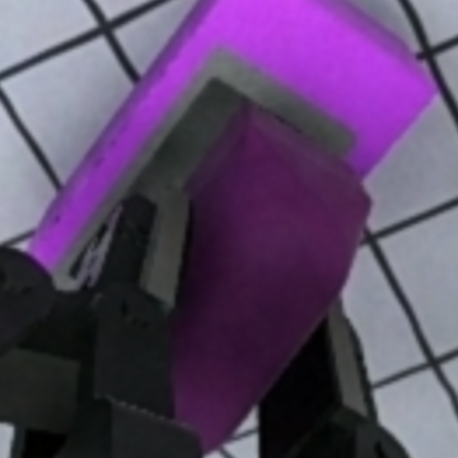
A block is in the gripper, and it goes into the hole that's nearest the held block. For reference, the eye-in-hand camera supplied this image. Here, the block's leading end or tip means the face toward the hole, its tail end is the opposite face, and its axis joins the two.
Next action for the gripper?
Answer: Tilt the block's tail end 4 deg left and 6 deg away from the camera, pivoting on its leading end. Shift the block 7.8 mm left and 1.5 mm toward the camera. Then push it straight in.
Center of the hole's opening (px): (192, 214)
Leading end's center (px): (223, 241)
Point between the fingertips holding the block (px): (226, 282)
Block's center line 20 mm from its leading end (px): (228, 289)
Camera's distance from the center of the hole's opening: 17.3 cm
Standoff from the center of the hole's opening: 7.9 mm
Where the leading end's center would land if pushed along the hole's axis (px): (224, 222)
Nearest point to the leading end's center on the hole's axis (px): (190, 232)
